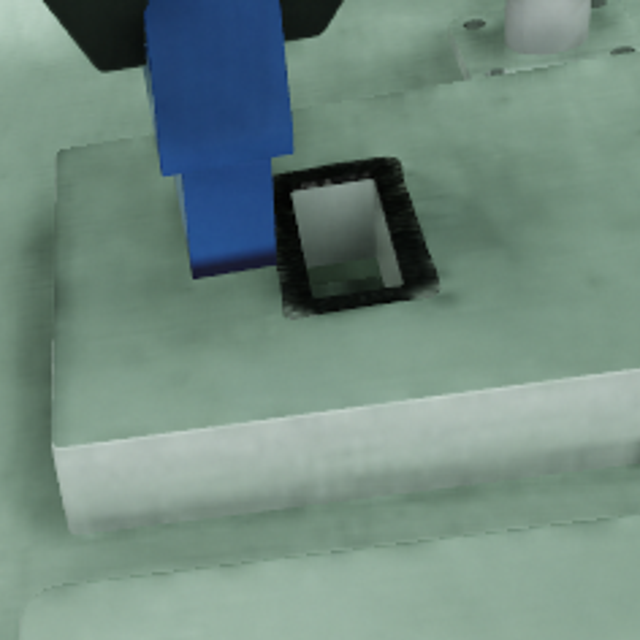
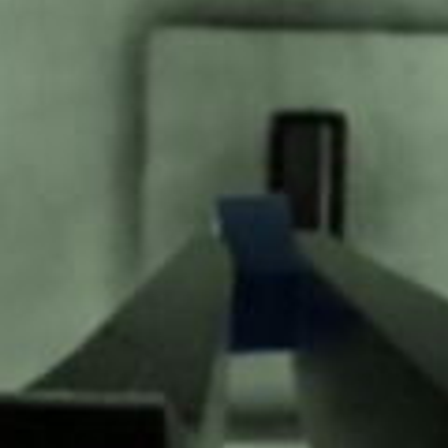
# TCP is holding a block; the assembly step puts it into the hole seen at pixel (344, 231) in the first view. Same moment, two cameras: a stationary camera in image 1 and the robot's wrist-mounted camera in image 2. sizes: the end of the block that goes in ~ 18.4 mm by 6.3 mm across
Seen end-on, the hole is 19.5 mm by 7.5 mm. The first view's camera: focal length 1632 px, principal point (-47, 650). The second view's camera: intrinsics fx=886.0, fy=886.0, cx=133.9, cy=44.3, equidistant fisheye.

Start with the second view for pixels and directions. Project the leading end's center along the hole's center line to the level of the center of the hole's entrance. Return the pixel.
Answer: (238, 243)
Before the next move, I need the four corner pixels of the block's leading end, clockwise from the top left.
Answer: (220, 190), (264, 189), (264, 312), (221, 314)
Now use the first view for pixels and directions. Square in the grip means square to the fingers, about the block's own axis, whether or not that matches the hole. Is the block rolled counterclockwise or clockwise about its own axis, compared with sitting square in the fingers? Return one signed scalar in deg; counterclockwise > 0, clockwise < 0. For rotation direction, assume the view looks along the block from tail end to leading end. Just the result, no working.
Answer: 1.0
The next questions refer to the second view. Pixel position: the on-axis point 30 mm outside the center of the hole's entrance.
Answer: (343, 209)
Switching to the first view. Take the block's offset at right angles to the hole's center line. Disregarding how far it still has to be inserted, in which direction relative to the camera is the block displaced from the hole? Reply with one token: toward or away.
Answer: toward
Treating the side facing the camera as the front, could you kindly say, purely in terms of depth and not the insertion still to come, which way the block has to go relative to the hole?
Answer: Toward the back
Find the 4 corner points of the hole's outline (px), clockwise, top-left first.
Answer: (288, 184), (374, 170), (407, 285), (311, 299)
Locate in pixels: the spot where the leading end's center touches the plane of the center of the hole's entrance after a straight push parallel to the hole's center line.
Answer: (230, 303)
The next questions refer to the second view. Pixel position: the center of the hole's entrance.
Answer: (306, 189)
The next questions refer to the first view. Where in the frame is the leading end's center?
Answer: (219, 201)
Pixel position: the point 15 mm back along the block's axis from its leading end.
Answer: (204, 23)
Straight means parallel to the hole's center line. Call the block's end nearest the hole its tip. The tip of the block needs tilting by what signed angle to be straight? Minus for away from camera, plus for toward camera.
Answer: +6.2°
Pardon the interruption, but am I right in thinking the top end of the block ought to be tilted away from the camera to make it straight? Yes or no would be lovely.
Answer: Yes
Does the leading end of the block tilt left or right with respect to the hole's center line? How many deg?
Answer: left, 1.3 degrees
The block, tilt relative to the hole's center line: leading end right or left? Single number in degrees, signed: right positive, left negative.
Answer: -1.3
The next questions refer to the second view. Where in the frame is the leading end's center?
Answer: (243, 252)
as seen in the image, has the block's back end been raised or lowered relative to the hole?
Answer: it's been lowered.
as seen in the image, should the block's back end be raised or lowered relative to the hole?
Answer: it should be raised.
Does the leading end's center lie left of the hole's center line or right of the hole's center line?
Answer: left
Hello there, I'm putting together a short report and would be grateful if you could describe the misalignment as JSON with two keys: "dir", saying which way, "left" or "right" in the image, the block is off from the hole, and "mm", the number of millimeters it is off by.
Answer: {"dir": "left", "mm": 10.4}
